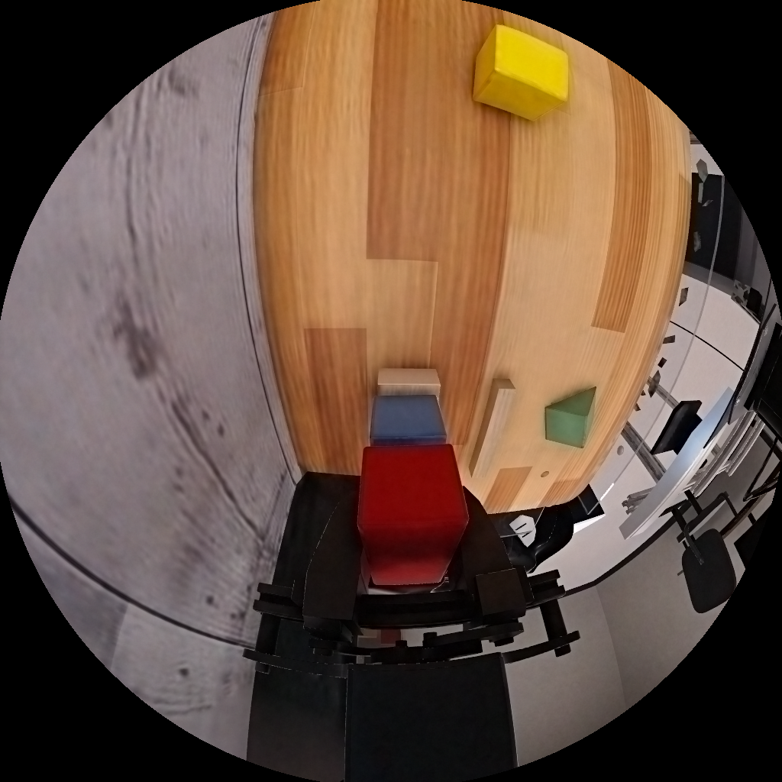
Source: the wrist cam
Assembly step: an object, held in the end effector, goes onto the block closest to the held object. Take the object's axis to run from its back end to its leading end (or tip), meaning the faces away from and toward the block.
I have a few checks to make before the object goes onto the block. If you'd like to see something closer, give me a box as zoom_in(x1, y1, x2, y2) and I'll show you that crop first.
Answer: zoom_in(310, 350, 570, 610)
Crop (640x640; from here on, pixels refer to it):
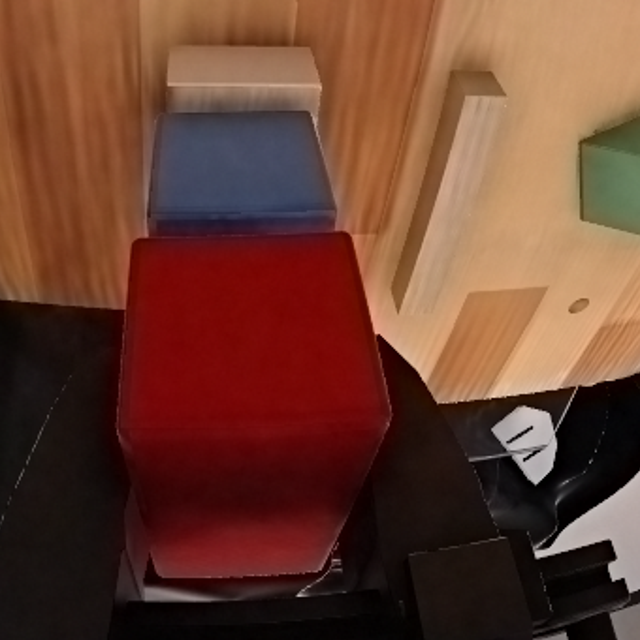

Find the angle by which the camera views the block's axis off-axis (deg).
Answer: 53°

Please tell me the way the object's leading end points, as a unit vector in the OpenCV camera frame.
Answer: [-0.01, -0.56, 0.83]

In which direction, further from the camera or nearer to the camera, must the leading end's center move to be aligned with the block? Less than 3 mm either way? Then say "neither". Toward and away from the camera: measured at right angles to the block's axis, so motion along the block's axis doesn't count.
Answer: Further

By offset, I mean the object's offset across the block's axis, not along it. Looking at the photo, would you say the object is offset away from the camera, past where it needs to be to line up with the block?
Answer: No

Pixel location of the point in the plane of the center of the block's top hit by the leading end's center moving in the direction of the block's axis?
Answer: (235, 319)

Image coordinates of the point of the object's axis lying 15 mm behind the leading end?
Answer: (241, 435)

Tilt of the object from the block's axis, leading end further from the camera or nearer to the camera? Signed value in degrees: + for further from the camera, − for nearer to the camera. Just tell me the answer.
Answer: -1

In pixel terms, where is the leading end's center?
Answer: (237, 357)

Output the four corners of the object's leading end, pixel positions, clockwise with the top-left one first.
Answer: (130, 231), (352, 225), (308, 435), (158, 440)

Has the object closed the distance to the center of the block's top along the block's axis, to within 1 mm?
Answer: No

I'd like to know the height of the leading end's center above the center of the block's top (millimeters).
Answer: 8.2 mm

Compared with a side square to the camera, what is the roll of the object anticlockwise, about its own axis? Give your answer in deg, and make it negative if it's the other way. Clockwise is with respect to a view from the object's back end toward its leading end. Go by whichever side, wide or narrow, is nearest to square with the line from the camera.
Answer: -3

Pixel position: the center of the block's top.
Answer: (235, 331)

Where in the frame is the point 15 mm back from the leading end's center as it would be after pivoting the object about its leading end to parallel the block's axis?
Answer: (241, 435)

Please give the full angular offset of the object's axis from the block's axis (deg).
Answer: 1°
